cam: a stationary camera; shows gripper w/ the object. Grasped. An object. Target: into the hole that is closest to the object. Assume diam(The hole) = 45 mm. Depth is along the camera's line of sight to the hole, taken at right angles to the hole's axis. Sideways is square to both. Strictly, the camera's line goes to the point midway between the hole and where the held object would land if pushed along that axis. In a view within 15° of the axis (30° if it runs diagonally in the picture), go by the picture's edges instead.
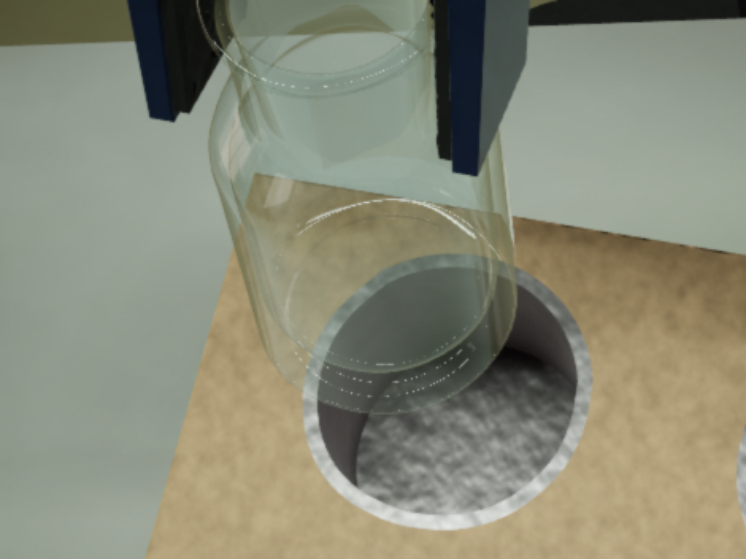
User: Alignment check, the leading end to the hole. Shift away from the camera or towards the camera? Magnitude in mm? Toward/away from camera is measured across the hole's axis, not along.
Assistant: 13.2 mm towards
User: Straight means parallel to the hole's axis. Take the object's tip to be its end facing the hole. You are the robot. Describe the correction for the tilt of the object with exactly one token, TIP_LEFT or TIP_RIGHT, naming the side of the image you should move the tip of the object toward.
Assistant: TIP_RIGHT
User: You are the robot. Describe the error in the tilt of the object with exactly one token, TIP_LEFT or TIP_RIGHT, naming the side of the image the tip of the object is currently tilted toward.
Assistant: TIP_LEFT
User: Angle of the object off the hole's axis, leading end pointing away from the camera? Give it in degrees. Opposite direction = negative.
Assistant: -6
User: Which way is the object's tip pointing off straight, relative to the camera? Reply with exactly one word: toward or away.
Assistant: toward
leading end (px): (387, 303)
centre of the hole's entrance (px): (445, 390)
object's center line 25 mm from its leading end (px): (371, 226)
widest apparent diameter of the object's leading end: 258 px
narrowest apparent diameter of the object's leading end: 223 px
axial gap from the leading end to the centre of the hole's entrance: 13.6 mm
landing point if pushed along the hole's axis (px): (400, 332)
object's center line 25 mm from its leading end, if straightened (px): (361, 246)
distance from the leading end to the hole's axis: 13.6 mm
